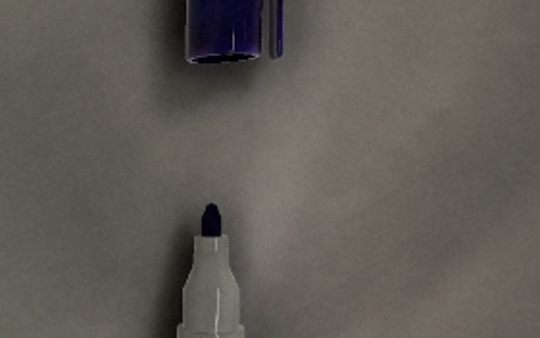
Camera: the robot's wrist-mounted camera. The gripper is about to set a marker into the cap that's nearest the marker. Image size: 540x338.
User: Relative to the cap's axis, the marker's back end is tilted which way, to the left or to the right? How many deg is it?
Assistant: 0.6° right

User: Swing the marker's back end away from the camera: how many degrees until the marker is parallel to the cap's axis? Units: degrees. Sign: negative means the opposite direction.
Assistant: 1.1

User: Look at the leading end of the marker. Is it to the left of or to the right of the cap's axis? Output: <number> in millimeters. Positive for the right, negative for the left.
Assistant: -1.8

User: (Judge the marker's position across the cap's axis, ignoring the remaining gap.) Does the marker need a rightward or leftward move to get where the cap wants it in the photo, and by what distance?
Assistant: Rightward, 1.8 mm

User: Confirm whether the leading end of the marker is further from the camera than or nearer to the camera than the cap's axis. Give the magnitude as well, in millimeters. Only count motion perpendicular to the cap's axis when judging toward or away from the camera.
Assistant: Can't tell exactly from this view: somewhere between 6.0 mm nearer and 7.0 mm further. I'd look again from closer, or from another side.

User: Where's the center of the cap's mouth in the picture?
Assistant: [222, 58]

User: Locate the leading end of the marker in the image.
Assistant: [211, 202]

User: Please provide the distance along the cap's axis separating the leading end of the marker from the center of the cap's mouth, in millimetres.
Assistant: 30.6

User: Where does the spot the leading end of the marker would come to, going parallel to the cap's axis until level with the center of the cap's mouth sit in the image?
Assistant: [214, 58]

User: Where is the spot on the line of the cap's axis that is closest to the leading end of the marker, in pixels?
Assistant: [219, 202]

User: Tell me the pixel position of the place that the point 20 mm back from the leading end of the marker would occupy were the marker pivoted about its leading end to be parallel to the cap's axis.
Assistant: [209, 290]
